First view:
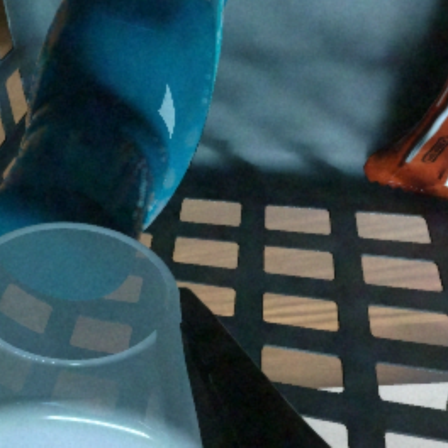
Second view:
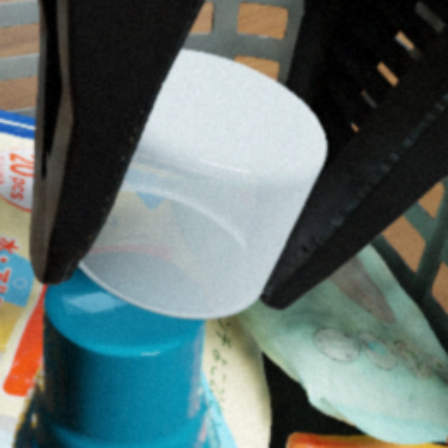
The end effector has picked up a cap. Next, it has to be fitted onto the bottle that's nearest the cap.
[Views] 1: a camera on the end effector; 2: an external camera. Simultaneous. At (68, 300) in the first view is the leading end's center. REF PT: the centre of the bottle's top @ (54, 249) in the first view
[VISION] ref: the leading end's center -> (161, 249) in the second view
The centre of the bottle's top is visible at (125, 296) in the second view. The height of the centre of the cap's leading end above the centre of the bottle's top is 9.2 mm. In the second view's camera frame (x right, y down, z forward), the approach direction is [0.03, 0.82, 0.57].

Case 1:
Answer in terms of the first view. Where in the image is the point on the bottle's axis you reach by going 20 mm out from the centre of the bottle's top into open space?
(10, 350)
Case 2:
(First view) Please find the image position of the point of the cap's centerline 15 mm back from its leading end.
(63, 393)
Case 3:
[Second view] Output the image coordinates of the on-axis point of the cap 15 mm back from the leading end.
(191, 171)
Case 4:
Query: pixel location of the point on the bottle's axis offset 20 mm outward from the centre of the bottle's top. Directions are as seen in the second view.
(130, 193)
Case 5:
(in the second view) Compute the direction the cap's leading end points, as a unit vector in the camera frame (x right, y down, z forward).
[-0.22, 0.80, 0.55]
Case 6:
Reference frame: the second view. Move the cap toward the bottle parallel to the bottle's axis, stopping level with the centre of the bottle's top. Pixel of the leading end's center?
(157, 294)
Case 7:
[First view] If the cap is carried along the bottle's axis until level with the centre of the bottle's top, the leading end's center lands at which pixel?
(84, 257)
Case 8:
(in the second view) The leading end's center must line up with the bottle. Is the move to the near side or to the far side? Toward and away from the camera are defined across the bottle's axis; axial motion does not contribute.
near side
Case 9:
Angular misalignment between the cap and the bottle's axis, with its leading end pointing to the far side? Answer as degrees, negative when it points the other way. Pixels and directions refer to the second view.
-2
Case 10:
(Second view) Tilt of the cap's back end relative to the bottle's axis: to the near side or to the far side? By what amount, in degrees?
2° to the far side
